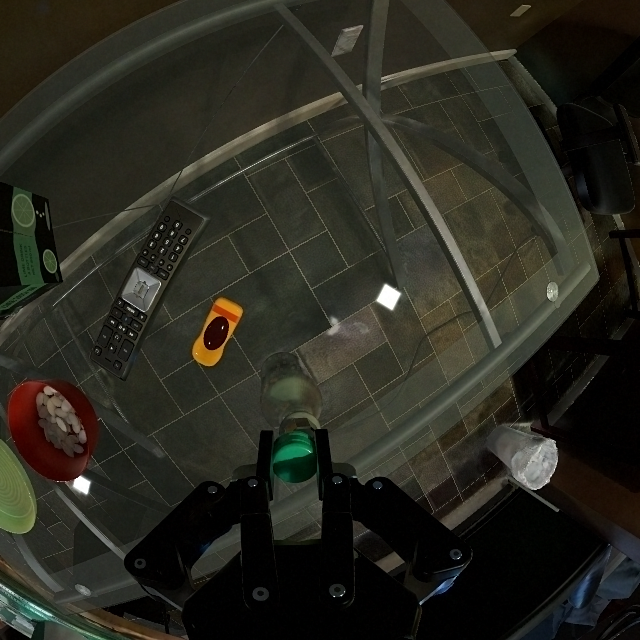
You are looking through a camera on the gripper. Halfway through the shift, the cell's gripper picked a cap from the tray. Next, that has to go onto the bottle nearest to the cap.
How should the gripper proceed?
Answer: Swing the cap's back end 6° right, pivoting on its leading end. Shift the cap 6.4 mm right and 1.8 mm towards the camera. Then slide it straight on.
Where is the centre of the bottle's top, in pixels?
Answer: (303, 441)
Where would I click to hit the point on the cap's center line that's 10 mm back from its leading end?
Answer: (295, 458)
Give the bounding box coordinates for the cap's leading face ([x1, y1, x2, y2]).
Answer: [272, 430, 317, 468]
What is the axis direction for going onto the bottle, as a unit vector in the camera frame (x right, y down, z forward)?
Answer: [-0.19, -0.09, 0.98]
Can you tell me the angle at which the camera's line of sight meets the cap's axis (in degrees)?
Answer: 30
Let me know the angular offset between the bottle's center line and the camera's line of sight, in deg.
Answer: 28
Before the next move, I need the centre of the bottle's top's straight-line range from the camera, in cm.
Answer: 19.3 cm
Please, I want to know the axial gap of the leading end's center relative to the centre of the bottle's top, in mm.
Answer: 3.6
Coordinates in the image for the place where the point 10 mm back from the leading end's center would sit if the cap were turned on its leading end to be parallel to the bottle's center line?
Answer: (296, 458)
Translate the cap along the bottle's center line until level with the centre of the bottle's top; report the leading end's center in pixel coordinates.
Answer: (293, 447)
